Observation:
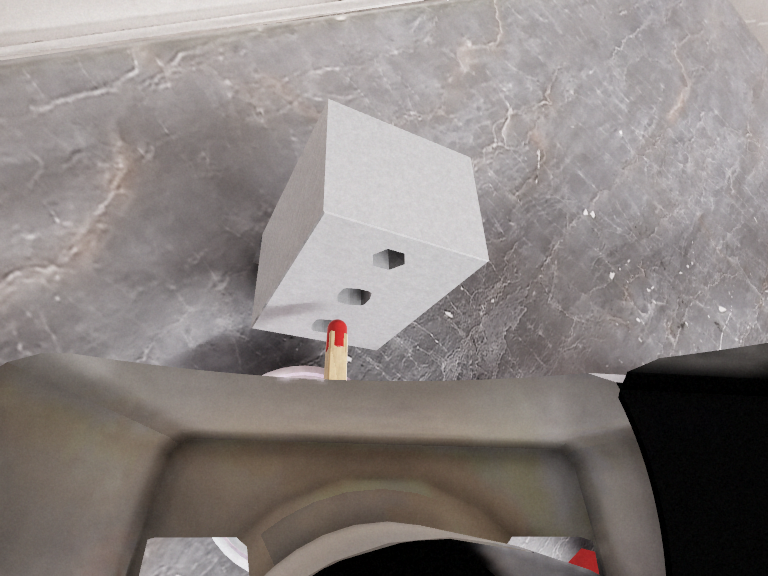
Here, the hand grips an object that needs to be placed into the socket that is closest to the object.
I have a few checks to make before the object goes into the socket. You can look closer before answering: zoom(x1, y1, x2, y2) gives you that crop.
zoom(260, 250, 400, 390)
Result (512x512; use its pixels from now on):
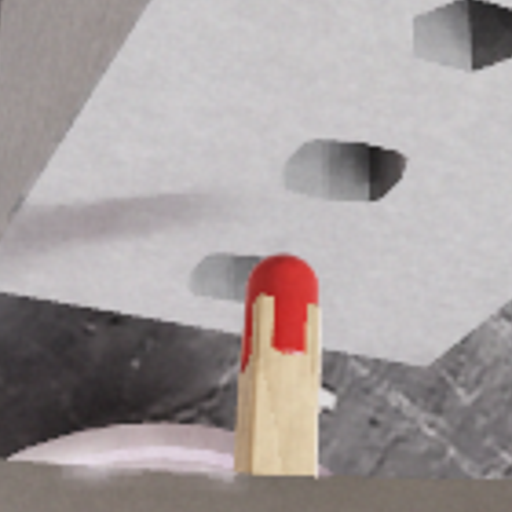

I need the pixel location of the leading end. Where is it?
(284, 262)

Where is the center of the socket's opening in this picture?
(343, 171)

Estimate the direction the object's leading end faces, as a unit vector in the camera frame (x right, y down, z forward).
[-0.04, -0.71, 0.71]

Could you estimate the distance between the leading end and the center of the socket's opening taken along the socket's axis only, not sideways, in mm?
10.6 mm

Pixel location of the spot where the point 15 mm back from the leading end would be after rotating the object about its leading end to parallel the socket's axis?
(281, 403)

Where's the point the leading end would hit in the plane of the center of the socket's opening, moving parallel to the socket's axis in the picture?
(286, 169)

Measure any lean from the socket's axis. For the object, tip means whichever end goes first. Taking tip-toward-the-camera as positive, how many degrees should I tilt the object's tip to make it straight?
14 degrees

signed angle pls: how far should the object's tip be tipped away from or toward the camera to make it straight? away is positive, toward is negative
-14°
